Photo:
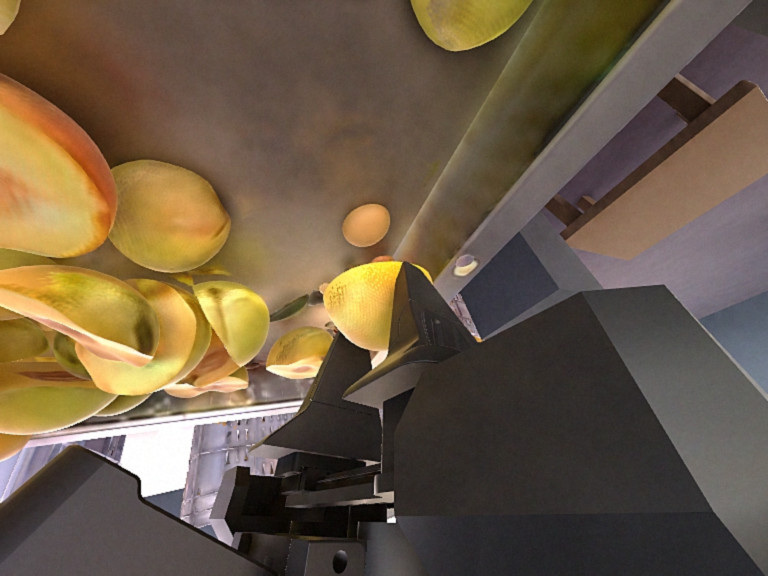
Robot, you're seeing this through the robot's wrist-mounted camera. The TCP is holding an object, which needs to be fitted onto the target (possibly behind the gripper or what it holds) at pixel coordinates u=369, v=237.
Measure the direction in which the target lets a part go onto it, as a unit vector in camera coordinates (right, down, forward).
[-0.22, -0.81, 0.54]

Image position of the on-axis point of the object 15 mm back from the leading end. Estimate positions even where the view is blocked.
(387, 317)

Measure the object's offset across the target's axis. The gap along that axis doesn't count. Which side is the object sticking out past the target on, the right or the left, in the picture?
left

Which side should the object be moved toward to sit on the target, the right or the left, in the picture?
right

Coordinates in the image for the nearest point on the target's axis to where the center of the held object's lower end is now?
(384, 292)

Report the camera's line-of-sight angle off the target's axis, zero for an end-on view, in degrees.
46

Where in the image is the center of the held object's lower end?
(380, 292)

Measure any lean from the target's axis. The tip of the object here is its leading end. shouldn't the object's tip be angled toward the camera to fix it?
no

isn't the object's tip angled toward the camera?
yes

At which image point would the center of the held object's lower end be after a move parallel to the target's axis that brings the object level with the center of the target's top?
(365, 237)

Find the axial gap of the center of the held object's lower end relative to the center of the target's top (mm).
42

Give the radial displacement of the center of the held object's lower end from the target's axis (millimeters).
2
